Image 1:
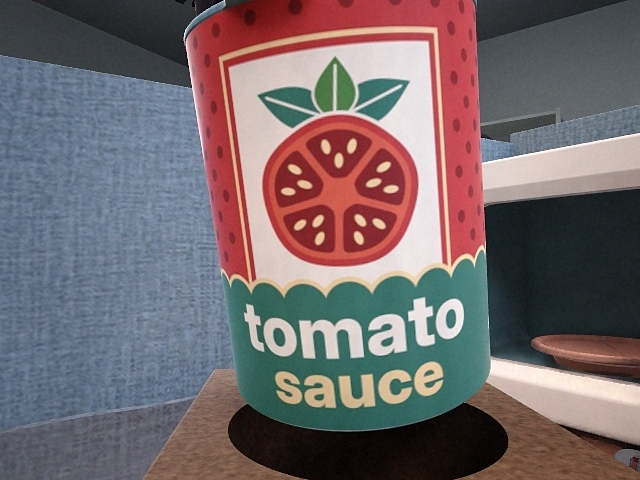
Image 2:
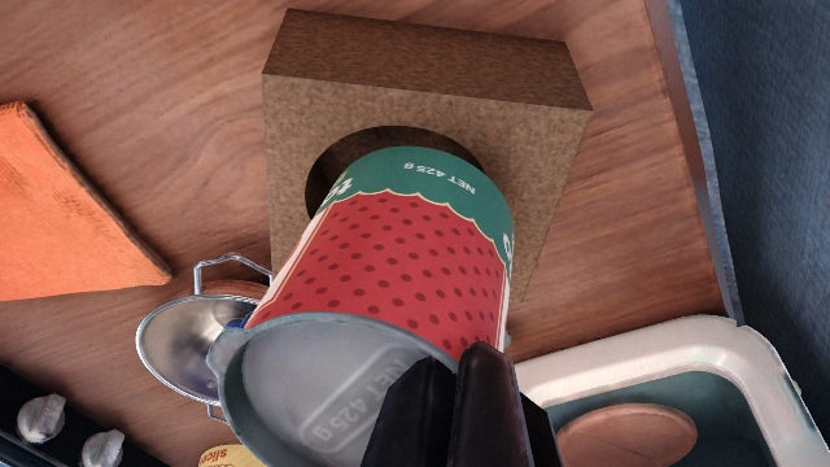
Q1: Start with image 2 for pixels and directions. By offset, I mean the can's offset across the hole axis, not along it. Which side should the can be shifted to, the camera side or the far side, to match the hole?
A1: The camera side, 1.1 mm.
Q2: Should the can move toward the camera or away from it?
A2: toward
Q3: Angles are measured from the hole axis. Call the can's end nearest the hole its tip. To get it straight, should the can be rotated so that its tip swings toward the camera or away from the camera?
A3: Toward the camera
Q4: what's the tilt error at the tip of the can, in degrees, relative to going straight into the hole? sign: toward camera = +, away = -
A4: -9°
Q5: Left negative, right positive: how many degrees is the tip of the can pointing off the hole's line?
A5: 11°
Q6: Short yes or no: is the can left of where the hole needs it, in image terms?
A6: No
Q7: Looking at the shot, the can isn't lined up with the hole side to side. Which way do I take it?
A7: Left
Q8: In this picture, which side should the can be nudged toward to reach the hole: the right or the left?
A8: It should be nudged toward the left.
